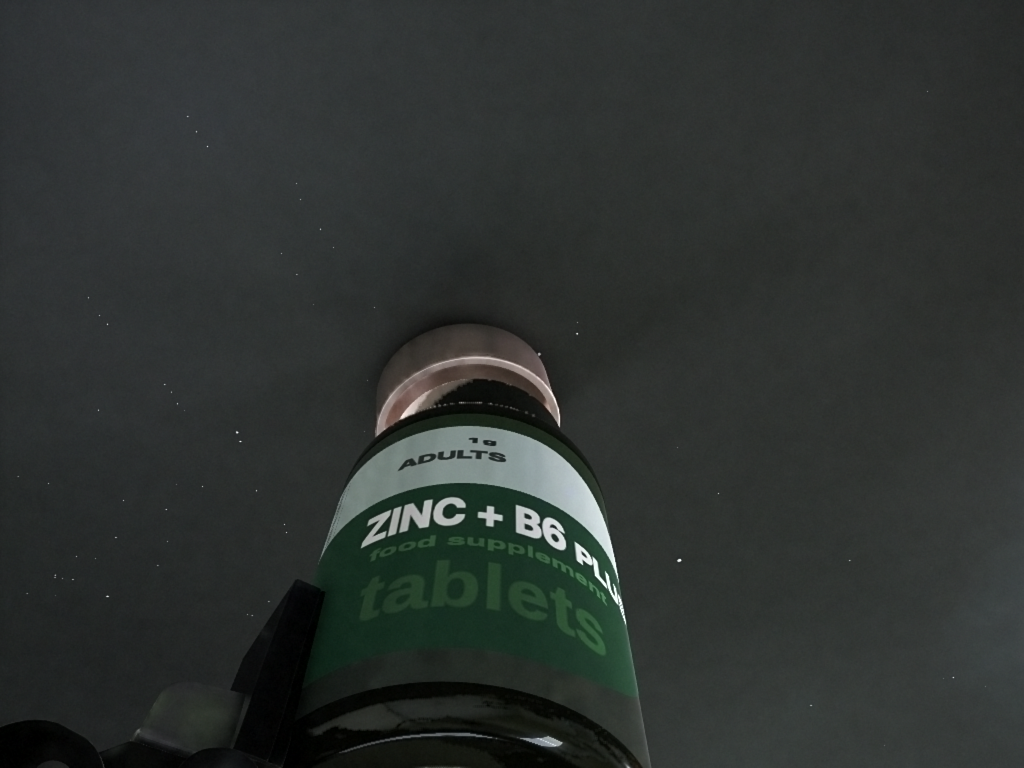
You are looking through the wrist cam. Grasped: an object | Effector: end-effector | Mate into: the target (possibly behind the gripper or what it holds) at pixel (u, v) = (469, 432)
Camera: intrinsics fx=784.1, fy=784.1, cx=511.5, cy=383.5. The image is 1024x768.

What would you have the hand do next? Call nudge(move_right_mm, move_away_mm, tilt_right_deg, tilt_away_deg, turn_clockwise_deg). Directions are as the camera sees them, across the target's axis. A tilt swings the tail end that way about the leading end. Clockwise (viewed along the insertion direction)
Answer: nudge(-1.5, 2.2, 7, 10, 0)
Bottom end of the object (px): x=478, y=455
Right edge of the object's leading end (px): x=564, y=446
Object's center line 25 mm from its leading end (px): x=474, y=509
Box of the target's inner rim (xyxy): [383, 363, 551, 494]
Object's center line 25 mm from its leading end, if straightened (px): x=489, y=521
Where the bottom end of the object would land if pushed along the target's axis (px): x=473, y=426
